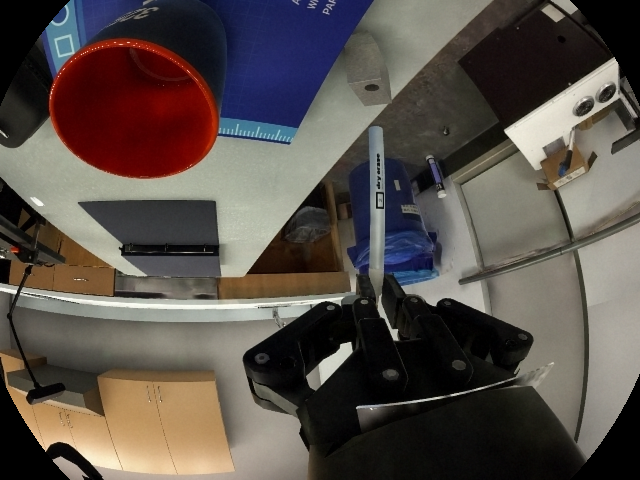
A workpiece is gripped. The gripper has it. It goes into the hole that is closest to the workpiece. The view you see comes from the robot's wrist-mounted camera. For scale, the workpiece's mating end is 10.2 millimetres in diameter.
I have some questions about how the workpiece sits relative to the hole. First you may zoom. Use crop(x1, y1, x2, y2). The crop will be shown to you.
crop(320, 80, 430, 190)
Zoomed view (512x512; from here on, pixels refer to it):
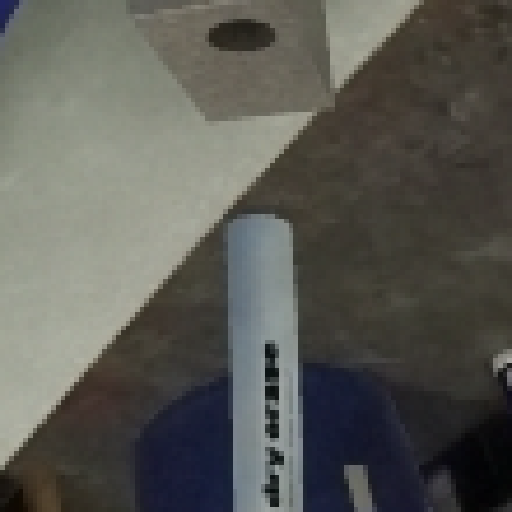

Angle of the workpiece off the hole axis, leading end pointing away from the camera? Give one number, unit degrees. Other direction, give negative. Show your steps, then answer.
If it were straight, the workpiece would be seen about 71° from end-on
It's seen about 66° from end-on
Its back end leans 71 - 66 = 5° towards the camera, so its leading end points away from the camera
Answer: 5

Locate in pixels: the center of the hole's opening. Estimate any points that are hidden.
[241, 36]

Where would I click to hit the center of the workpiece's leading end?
[258, 225]

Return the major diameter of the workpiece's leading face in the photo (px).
66

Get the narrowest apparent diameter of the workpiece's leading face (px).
26

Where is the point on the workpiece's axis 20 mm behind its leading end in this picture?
[263, 344]

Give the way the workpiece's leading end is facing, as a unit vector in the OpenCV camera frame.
[0.01, -1.00, -0.05]

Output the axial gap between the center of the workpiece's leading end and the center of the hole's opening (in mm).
33.7

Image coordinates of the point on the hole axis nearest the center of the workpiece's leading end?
[256, 222]

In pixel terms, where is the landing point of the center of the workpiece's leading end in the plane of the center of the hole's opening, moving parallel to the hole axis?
[244, 40]

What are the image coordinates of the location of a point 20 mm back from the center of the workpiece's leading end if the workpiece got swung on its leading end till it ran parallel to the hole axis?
[265, 347]
